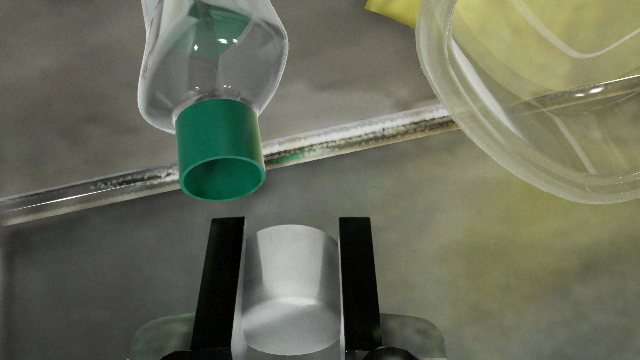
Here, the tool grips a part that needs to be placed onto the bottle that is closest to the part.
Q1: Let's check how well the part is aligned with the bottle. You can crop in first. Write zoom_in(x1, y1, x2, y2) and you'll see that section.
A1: zoom_in(140, 60, 440, 360)
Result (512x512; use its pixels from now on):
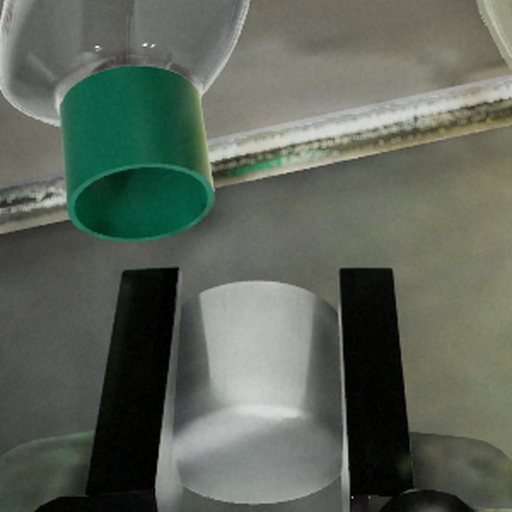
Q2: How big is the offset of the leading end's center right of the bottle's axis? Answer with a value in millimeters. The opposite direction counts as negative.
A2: 13
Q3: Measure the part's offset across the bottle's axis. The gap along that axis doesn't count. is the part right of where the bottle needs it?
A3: yes
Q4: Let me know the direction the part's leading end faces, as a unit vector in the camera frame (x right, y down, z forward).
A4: [-0.03, -0.75, 0.66]
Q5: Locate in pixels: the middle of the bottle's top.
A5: (141, 204)
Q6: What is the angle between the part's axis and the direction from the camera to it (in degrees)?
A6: 54
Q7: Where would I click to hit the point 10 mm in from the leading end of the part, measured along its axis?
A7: (256, 399)
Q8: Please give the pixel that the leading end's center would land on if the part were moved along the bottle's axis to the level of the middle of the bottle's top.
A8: (233, 193)
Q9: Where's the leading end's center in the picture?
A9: (255, 334)
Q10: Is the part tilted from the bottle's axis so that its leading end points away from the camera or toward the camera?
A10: Away
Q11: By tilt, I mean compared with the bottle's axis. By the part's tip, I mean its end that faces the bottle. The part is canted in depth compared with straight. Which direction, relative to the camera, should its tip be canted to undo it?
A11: Toward the camera
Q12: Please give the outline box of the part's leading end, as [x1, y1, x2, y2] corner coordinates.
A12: [167, 279, 343, 383]
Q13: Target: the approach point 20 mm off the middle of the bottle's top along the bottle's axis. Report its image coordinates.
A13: (156, 335)
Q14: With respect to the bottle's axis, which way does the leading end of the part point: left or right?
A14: Right
